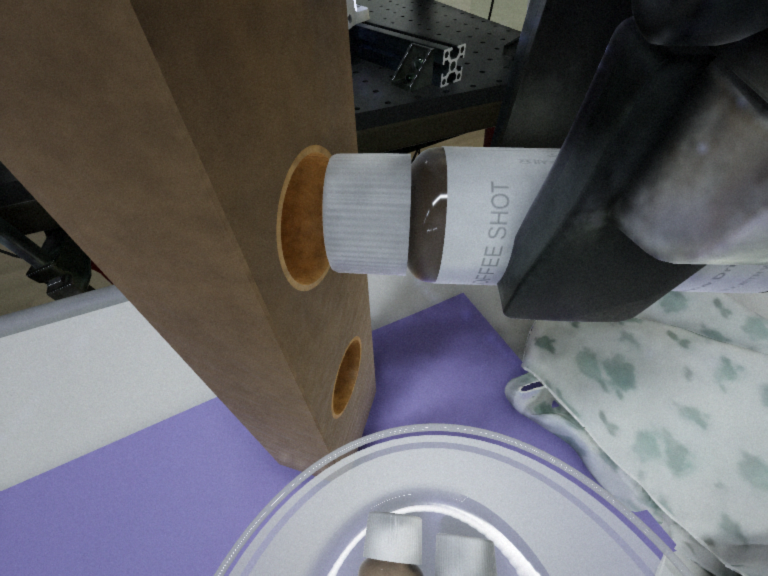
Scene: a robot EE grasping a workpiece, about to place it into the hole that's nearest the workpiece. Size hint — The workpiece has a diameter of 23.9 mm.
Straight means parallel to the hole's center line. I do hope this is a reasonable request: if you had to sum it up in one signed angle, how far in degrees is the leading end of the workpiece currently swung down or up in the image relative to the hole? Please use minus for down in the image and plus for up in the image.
-7°

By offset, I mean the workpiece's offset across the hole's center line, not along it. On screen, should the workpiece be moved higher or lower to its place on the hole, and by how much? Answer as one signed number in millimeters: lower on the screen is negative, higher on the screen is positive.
-1.7 mm

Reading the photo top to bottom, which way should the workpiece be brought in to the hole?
Toward the bottom

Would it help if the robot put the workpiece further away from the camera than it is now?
Yes

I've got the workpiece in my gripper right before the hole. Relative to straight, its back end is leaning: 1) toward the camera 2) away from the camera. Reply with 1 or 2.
2

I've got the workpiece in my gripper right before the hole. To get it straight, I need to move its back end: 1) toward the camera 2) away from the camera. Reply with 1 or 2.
1
